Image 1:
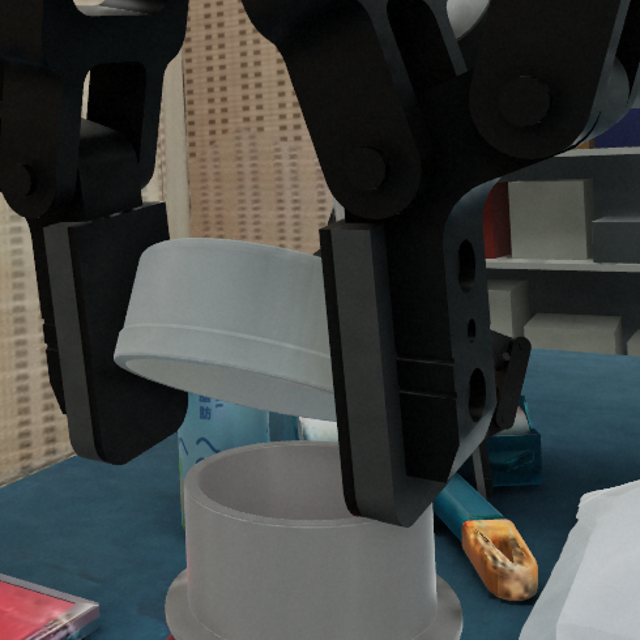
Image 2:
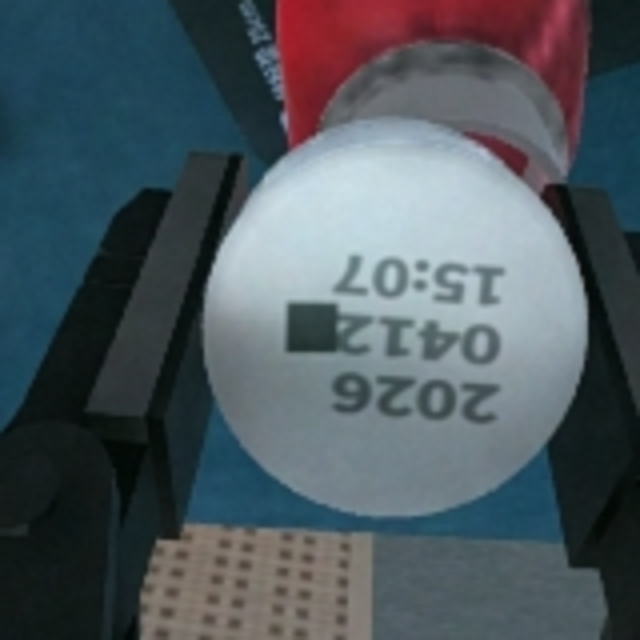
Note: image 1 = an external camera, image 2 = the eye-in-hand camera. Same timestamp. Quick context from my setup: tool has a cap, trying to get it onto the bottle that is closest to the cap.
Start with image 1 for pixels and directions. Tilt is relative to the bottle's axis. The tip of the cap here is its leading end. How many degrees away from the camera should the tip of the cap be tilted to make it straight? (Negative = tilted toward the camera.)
21°
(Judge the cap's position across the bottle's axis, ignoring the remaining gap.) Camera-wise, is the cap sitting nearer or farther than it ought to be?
farther
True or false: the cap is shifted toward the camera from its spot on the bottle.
False
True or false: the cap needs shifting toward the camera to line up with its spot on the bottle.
True
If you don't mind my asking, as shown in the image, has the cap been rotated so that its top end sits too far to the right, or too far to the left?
Its top end sits 13° too far to the right.
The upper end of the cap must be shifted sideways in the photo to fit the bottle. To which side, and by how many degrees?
Left, 13°
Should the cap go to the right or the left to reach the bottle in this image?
The right
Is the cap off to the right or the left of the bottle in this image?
The left
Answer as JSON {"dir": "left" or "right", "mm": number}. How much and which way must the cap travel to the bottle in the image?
{"dir": "right", "mm": 7.5}
